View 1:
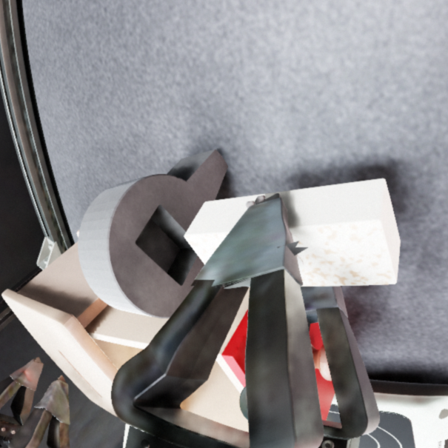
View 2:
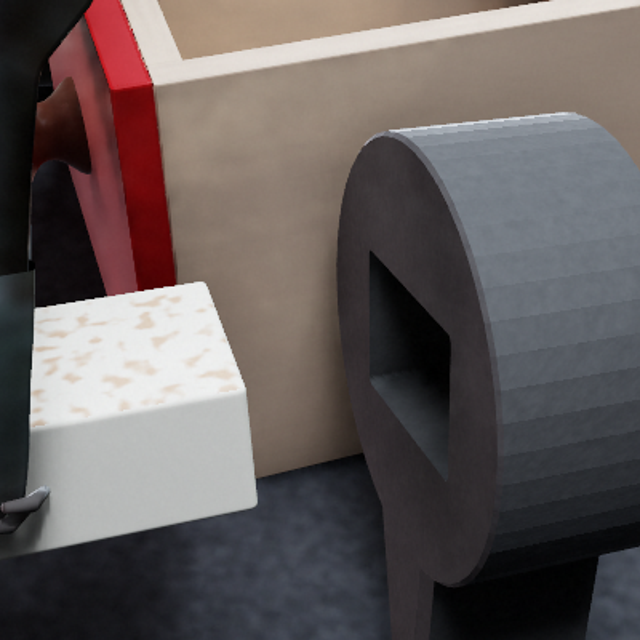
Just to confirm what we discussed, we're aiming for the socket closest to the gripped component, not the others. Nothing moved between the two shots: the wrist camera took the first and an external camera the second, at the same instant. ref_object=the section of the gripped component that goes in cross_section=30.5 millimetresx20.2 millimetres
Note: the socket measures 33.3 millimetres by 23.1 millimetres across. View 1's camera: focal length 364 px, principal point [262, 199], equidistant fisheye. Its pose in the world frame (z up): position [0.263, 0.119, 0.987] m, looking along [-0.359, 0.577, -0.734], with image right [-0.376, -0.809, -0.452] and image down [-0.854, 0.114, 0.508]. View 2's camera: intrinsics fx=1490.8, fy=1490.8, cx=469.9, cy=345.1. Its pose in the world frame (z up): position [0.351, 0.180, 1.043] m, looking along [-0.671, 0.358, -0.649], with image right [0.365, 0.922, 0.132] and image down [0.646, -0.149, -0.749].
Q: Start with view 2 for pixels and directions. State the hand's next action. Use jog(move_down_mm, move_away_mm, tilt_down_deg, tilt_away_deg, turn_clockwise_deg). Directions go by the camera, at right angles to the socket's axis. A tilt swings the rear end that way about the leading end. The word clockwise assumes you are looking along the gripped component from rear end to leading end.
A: jog(-0.1, -0.5, -1, -5, -5)
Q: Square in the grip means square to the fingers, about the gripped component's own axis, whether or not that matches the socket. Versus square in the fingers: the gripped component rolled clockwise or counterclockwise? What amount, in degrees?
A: 21° clockwise
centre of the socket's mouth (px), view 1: [170, 245]
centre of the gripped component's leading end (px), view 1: [212, 244]
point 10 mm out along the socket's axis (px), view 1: [184, 245]
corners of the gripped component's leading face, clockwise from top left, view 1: [204, 200], [236, 250], [220, 286], [182, 236]
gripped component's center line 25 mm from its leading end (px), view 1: [264, 241]
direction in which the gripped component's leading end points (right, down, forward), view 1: [-0.86, 0.11, 0.50]
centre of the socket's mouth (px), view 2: [406, 361]
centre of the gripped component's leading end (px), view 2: [231, 390]
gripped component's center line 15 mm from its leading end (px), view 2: [124, 410]
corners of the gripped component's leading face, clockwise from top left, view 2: [205, 278], [246, 387], [259, 510], [218, 393]
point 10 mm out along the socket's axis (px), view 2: [342, 372]
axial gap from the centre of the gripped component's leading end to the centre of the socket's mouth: 26.3 mm
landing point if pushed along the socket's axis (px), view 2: [405, 362]
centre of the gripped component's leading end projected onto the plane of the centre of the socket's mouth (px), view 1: [171, 245]
